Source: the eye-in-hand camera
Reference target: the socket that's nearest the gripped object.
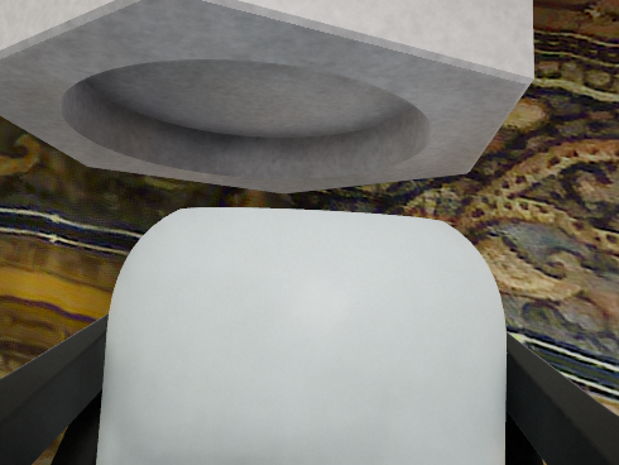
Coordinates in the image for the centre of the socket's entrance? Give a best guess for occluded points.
(249, 136)
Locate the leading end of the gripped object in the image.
(310, 217)
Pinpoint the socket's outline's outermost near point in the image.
(240, 60)
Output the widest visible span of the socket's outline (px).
372 px
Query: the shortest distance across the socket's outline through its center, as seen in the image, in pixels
116 px
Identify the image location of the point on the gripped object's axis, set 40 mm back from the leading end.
(300, 442)
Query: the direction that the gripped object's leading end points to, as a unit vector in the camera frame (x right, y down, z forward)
[0.05, -1.00, 0.04]
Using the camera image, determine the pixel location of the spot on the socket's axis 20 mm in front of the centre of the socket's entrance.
(243, 244)
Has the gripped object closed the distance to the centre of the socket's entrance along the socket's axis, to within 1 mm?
no
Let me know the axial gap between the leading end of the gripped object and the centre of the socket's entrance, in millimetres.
14.6 mm
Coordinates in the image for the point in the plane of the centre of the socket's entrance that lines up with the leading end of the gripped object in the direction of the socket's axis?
(314, 139)
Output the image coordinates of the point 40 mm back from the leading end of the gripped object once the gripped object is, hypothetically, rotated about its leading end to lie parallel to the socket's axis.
(300, 450)
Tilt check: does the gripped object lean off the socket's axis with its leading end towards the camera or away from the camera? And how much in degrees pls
towards, 7°
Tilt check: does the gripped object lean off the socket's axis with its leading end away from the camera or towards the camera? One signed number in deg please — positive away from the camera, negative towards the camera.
-7
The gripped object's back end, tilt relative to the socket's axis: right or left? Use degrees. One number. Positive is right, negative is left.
0
